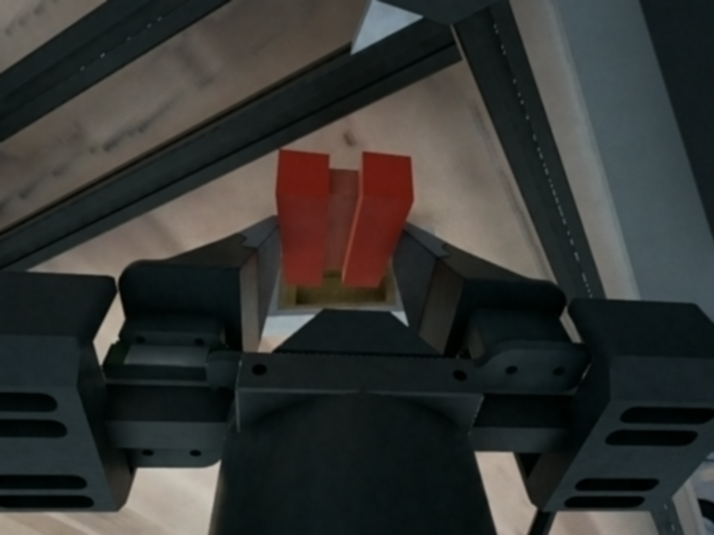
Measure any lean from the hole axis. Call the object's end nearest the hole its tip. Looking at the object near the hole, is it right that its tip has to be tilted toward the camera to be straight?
Yes

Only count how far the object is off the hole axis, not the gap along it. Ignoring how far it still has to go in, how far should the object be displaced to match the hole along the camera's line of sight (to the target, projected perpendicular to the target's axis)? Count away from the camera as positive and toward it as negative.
+2.3 mm

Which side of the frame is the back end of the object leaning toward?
Right
